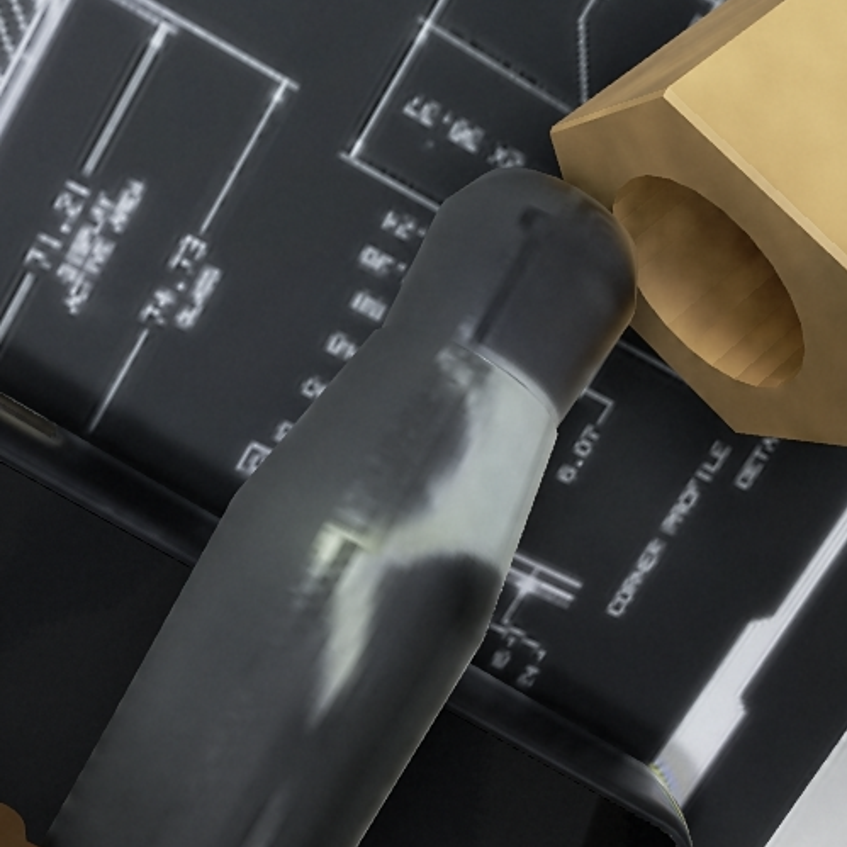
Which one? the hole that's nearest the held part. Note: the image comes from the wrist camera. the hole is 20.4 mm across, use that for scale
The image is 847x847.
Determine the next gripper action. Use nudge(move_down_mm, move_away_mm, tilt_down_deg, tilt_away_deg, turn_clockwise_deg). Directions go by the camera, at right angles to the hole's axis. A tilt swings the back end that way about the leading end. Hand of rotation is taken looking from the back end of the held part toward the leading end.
nudge(11.3, -9.0, -20, 4, 0)
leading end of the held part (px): [556, 226]
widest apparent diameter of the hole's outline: 260 px
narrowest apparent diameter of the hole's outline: 121 px
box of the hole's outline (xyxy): [612, 174, 804, 387]
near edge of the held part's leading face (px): [590, 190]
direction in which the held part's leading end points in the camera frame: [0.45, -0.80, 0.39]
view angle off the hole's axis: 62 degrees
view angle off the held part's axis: 63 degrees
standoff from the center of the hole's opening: 2.8 mm
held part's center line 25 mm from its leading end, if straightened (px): [325, 404]
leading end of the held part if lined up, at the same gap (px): [679, 305]
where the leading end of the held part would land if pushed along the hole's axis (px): [580, 208]
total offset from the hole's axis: 14.4 mm
